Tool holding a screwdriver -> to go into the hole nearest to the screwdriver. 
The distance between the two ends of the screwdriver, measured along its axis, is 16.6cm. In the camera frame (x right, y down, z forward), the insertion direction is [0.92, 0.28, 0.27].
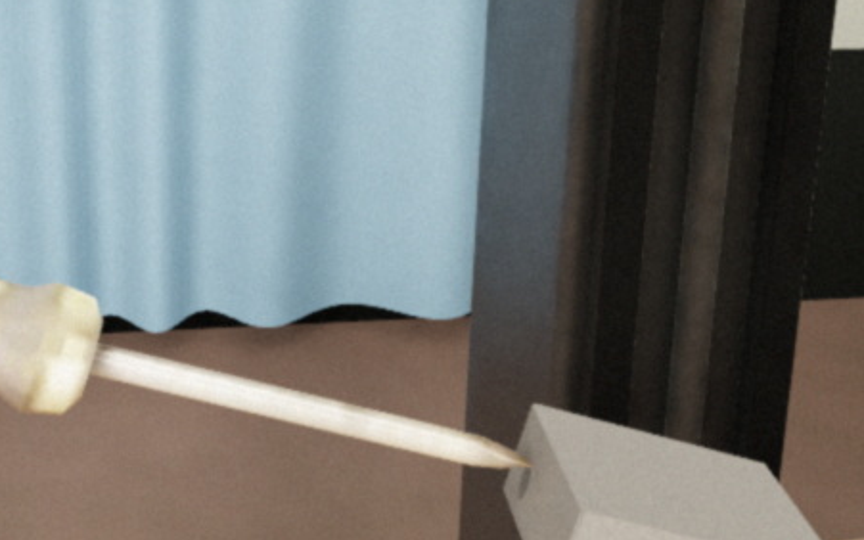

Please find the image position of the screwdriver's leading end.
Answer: x=529, y=463

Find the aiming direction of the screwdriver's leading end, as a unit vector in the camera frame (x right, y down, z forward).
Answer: [0.93, 0.27, 0.26]

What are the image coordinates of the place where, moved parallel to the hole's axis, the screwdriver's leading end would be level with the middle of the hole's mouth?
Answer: x=534, y=464

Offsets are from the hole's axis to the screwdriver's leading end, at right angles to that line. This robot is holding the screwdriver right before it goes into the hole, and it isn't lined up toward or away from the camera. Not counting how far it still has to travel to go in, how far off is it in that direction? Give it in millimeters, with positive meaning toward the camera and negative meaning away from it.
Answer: +3.5 mm

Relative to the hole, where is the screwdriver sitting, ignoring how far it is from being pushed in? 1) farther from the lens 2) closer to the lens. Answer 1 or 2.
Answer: 2

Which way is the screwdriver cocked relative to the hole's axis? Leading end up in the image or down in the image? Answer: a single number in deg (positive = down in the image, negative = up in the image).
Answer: -1
